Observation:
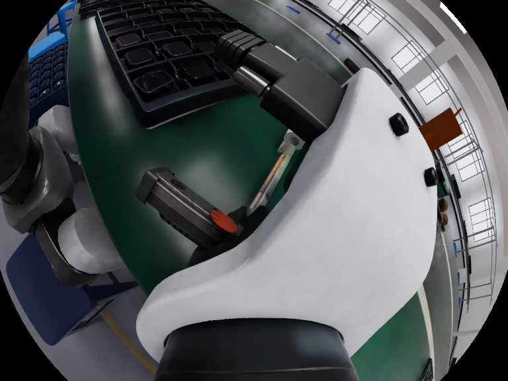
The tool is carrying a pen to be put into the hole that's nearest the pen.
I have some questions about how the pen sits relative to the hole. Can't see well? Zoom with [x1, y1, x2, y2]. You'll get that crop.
[230, 80, 330, 180]
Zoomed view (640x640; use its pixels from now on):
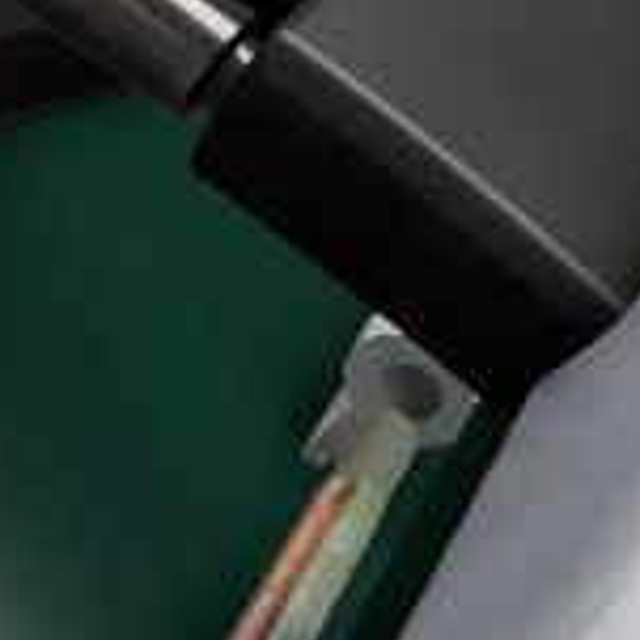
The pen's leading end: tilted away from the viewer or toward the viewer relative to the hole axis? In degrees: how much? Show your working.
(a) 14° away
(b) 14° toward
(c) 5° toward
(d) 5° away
Leading end at (392, 428)
30 mm back along its center line: (318, 558)
If it were straight, that would be at (325, 550)
The difference has a component of 11.1 px away from the viewer
At about 4.44 px/mm, that's 11.1 / 4.44 = 2.5 mm
Its tail end leans asin(2.5 / 30) = 5° that way, so its leading end points toward the viewer
Answer: c
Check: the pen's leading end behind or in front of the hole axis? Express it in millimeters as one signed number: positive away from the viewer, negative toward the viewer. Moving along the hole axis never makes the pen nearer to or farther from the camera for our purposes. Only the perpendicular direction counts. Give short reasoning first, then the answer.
Leading end at (392, 428), hole at (408, 392)
Gap along the axis ≈ 18.4 mm
Pushed straight in, it lands at (426, 366)
Its miss has a component of 31.0 px toward the viewer
Scale that way ≈ 4.34 px/mm
Offset = 31.0 / 4.34 = 7.1 mm
Answer: -7.1
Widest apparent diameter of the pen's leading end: 60 px
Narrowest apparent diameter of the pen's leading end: 40 px
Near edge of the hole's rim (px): (421, 368)
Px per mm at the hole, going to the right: 5.7
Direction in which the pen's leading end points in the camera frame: [0.48, -0.77, 0.43]
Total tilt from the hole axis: 5°
